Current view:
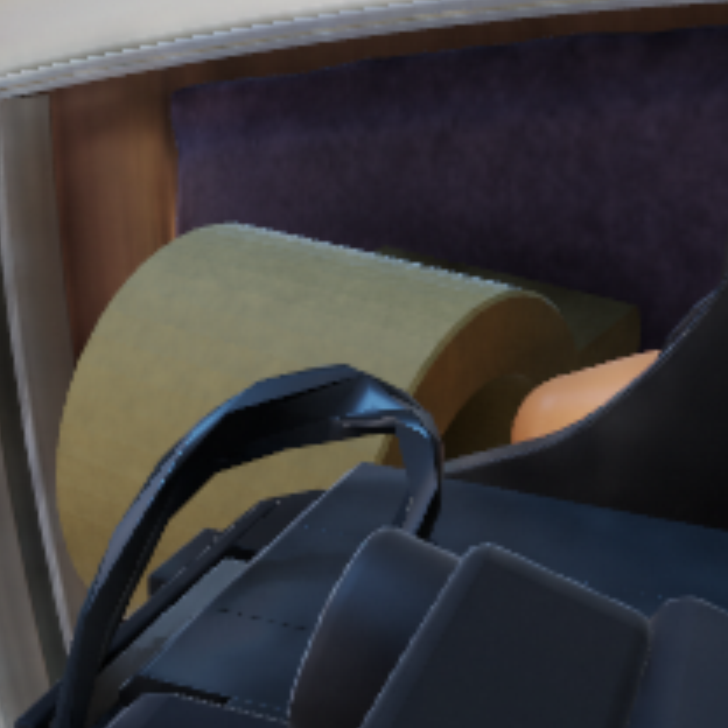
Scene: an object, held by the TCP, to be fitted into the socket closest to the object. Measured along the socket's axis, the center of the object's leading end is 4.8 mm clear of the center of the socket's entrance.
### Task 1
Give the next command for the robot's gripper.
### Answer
Tilt the object's tail end 6.0° down in the image and 5.1° closer to the camera, pivoting on its leading end. Move the object 11.1 mm down in the image and 8.2 mm farther from the camera. Then slide it straight in.
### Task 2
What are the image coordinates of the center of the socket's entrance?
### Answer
(482, 517)
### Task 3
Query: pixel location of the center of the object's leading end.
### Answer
(516, 428)
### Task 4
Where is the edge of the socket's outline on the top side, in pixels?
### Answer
(524, 376)
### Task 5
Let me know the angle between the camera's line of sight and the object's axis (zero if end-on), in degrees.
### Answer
70.5
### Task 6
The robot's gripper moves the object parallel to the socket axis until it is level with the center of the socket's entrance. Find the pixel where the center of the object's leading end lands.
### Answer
(480, 418)
